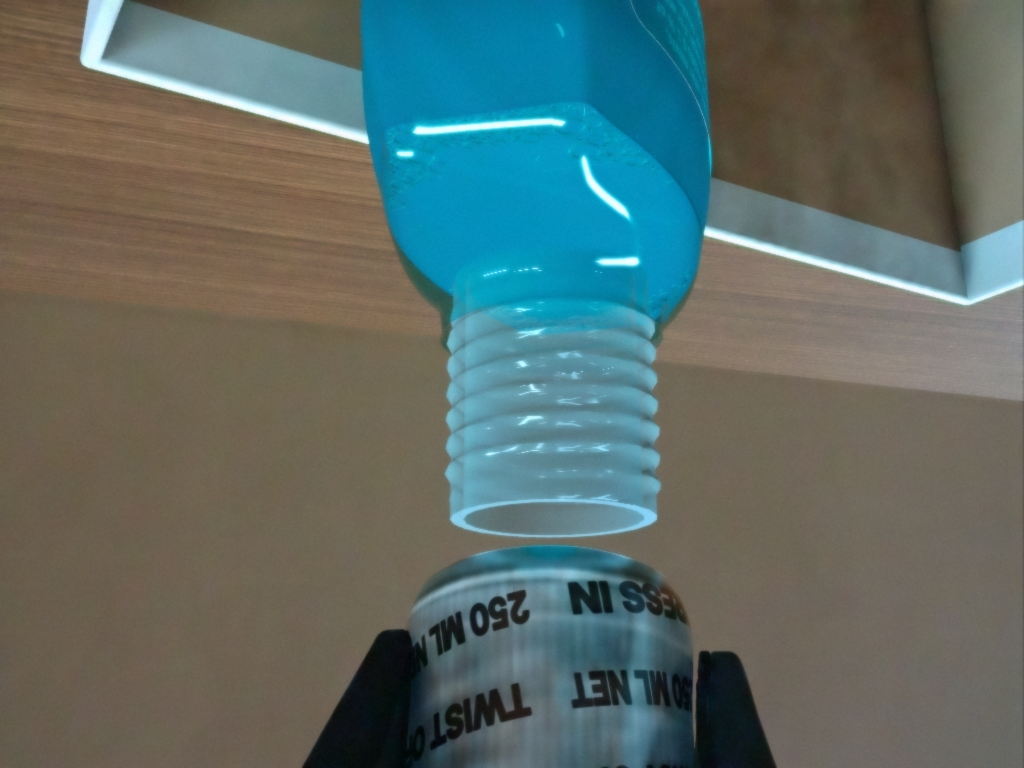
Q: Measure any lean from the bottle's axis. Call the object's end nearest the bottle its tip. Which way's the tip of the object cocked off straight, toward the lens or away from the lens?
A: Away
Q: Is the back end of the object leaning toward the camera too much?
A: Yes
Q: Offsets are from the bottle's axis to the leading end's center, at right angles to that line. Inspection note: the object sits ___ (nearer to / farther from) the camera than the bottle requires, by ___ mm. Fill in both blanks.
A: Farther from, 7.4 mm
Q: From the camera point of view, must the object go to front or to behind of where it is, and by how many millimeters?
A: To front, 7.4 mm
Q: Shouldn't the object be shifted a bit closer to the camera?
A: Yes
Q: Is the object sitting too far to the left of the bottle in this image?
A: Yes
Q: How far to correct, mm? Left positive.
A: -0.8 mm
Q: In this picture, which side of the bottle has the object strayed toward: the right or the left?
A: It has strayed toward the left.
